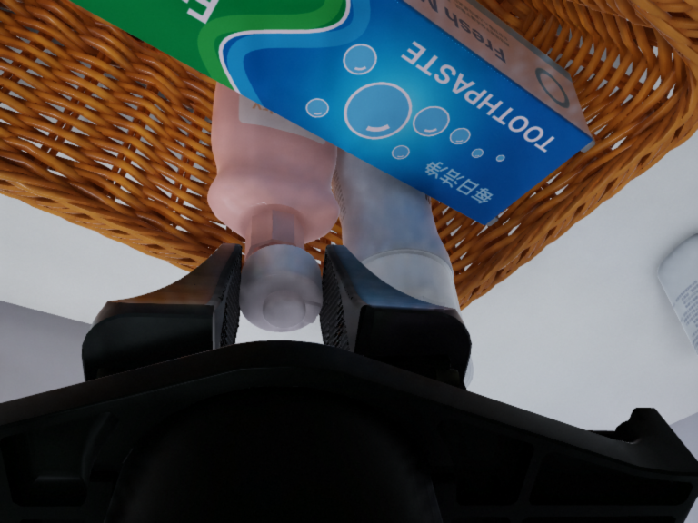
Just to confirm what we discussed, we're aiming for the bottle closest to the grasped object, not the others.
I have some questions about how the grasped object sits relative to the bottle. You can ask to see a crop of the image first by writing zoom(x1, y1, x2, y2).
zoom(160, 140, 360, 340)
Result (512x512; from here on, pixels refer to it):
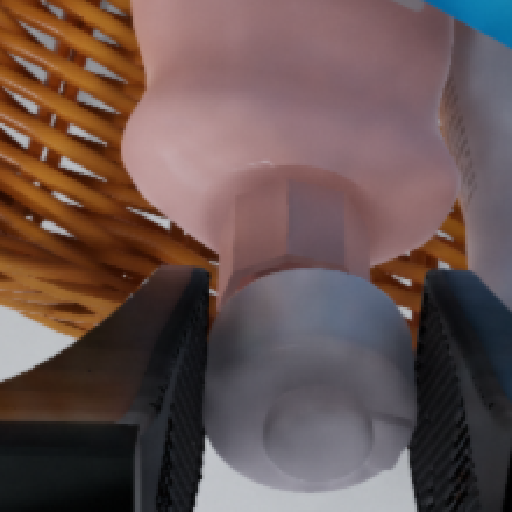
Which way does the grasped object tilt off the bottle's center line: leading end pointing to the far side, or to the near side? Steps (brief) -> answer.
If it were straight, the grasped object would be seen about 50° from end-on
It's seen about 40° from end-on
Its tail end leans 50 - 40 = 10° to the near side, so its leading end points to the far side
So: far side
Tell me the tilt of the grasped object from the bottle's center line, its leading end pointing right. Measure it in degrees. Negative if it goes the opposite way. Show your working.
Leading end at [311, 343]
10 mm back along its center line: [310, 397]
If it were straight, that would be at [311, 407]
The difference has a component of 0.8 px left
At about 8.33 px/mm, that's 0.8 / 8.33 = 0.1 mm
Its tail end leans asin(0.1 / 10) = 1° that way, so its leading end points right
So: +1
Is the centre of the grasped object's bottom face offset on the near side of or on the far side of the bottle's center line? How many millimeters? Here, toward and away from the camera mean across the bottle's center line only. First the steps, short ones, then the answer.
Leading end at [311, 343], bottle at [293, 305]
Gap along the axis ≈ 10.1 mm
Pushed straight on, it lands at [310, 283]
Its miss has a component of 21.8 px to the near side
Scale that way ≈ 5.05 px/mm
Offset = 21.8 / 5.05 = 4.3 mm
So: near side, 4.3 mm
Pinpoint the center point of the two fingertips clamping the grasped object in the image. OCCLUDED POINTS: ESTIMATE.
[312, 347]
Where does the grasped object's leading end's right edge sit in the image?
[412, 344]
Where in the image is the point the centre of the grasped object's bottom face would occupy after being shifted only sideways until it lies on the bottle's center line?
[293, 365]
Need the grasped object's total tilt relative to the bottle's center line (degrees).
10 deg
